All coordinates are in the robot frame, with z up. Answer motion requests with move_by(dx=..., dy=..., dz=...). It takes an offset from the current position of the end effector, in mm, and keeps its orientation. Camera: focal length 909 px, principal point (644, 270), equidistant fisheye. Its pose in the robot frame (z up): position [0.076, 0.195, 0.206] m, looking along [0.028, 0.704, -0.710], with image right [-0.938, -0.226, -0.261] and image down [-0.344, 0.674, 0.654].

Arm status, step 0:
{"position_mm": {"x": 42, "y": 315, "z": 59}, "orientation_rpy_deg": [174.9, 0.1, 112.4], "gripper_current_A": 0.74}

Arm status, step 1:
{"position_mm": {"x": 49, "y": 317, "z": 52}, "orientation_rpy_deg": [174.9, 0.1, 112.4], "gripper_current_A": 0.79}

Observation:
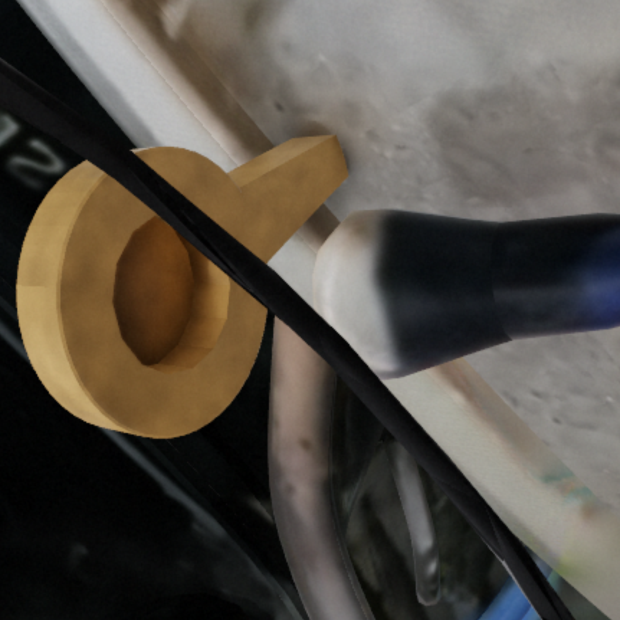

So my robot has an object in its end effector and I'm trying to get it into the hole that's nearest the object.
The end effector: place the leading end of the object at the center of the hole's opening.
move_by(dx=45, dy=13, dz=9)
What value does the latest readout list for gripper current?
0.79 A
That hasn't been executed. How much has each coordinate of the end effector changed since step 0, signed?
{"x": 7, "y": 2, "z": -7}
